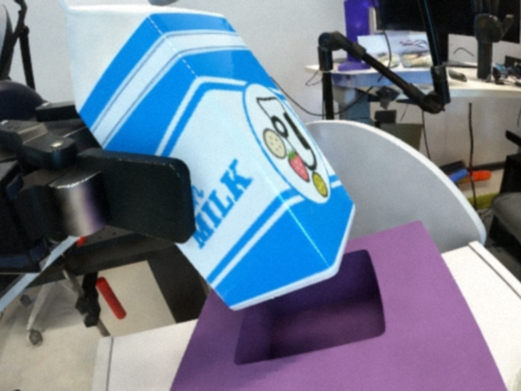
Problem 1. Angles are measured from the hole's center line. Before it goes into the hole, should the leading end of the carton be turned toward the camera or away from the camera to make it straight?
away
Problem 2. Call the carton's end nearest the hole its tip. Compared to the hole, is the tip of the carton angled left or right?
Right.
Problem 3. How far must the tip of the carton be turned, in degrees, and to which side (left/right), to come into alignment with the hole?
12 degrees, left
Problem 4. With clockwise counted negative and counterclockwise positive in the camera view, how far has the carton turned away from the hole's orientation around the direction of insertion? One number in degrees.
-13°
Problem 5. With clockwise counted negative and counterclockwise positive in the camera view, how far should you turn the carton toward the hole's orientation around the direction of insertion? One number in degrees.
+13°
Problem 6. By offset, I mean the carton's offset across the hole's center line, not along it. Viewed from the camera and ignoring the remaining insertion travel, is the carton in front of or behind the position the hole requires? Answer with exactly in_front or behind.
behind
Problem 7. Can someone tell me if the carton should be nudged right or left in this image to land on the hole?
It should be nudged left.
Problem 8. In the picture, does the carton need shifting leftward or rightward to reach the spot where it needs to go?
It needs shifting leftward.
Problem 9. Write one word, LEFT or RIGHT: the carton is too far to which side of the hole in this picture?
RIGHT
